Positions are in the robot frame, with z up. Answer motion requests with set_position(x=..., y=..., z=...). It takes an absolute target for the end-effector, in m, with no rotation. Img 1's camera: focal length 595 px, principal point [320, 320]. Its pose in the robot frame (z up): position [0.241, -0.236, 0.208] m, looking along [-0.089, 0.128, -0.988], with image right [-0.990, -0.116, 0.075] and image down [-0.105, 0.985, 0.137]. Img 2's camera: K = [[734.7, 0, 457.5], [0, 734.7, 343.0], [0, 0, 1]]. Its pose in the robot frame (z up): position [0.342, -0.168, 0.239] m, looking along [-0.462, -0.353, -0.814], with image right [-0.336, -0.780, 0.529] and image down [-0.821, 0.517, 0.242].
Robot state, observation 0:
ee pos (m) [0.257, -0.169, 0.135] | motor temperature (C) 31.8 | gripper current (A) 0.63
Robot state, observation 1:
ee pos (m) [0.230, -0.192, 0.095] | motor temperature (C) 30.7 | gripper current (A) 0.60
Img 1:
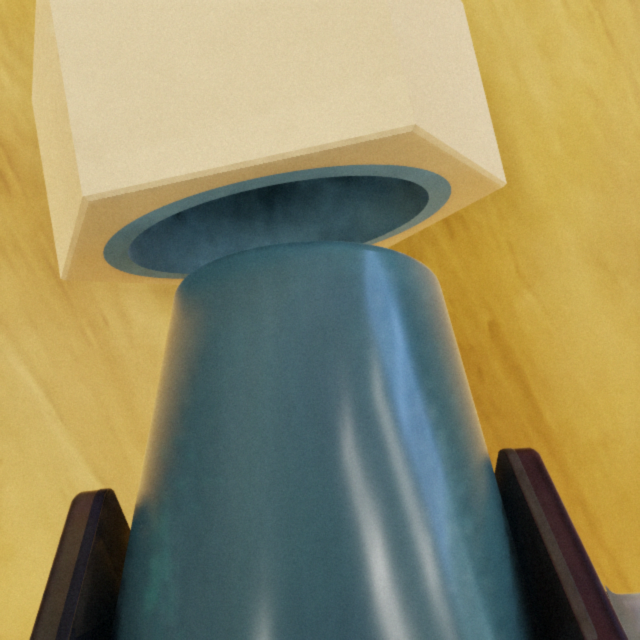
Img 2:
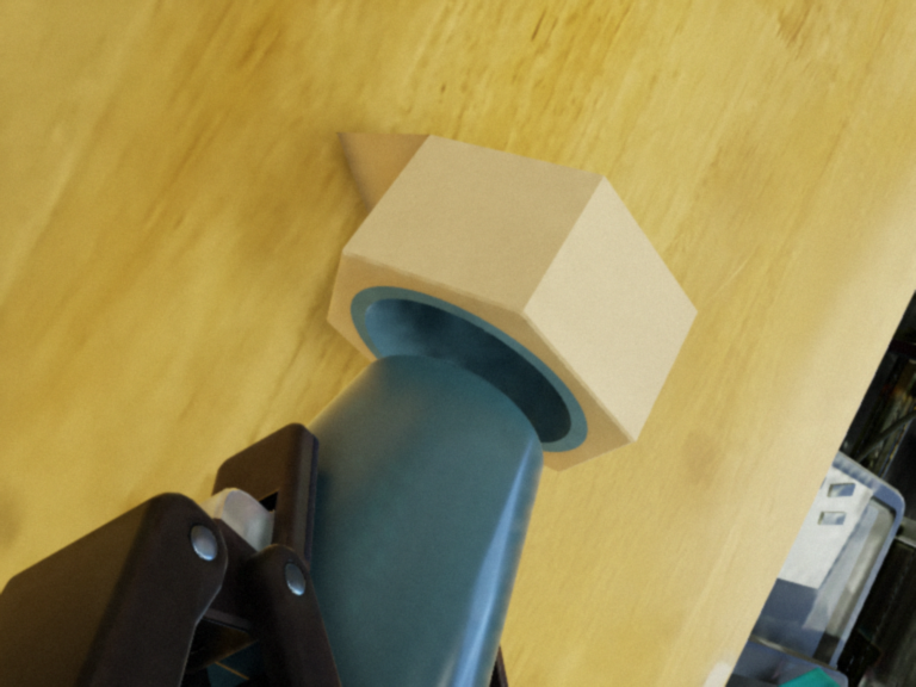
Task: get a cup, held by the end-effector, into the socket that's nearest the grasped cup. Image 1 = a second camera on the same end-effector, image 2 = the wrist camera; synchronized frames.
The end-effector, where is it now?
[0.230, -0.192, 0.095]

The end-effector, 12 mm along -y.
set_position(x=0.230, y=-0.204, z=0.095)

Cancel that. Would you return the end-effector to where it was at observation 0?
set_position(x=0.257, y=-0.169, z=0.135)
